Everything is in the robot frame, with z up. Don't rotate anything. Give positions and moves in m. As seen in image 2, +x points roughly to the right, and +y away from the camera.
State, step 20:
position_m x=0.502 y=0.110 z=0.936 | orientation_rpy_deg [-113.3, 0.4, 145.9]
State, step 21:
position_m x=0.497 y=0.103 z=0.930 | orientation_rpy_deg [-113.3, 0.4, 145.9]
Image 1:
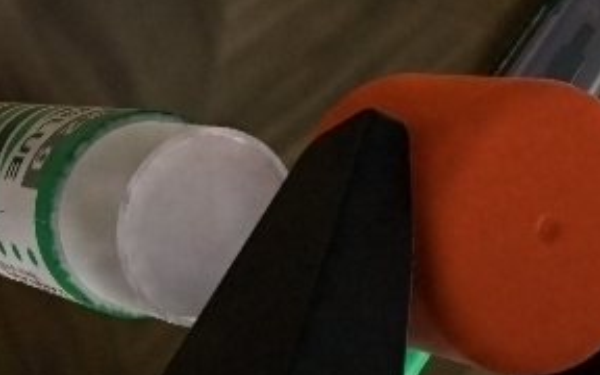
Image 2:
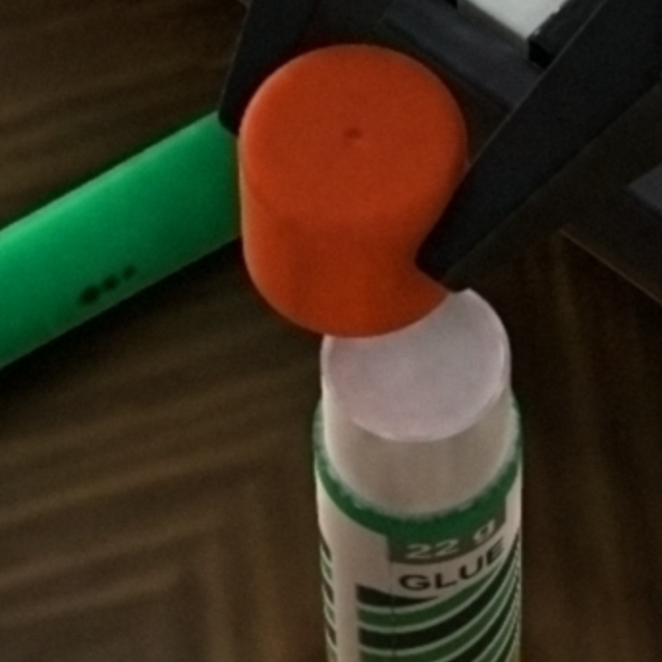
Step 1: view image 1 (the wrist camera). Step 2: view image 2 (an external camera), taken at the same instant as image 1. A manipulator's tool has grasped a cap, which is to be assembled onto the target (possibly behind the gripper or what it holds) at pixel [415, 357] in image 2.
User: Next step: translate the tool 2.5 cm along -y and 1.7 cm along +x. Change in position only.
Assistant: x=0.017 y=-0.025 z=0.000
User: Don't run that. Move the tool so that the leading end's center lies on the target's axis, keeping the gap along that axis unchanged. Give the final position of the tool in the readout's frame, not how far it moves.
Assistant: x=0.503 y=0.106 z=0.930
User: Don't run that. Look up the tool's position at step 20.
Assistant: x=0.502 y=0.110 z=0.936
